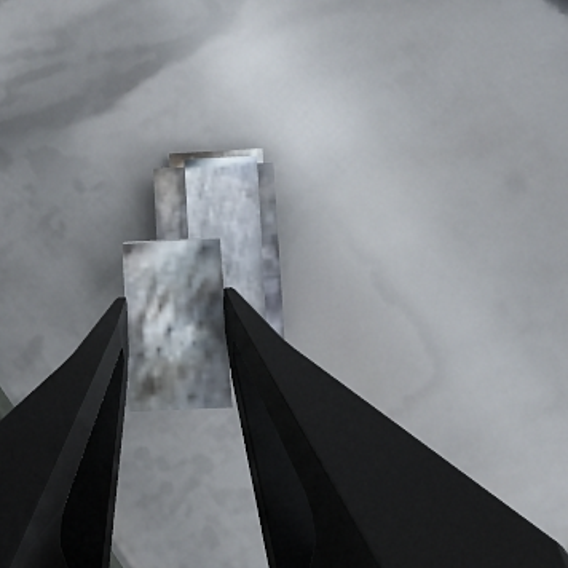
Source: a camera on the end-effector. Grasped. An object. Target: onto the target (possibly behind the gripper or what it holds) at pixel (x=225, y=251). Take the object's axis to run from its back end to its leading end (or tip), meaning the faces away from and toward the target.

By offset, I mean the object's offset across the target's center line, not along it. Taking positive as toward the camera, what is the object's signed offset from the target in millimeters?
-12 mm

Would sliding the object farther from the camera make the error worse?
Yes

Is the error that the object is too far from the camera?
Yes

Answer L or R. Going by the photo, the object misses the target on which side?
L

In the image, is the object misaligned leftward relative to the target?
Yes
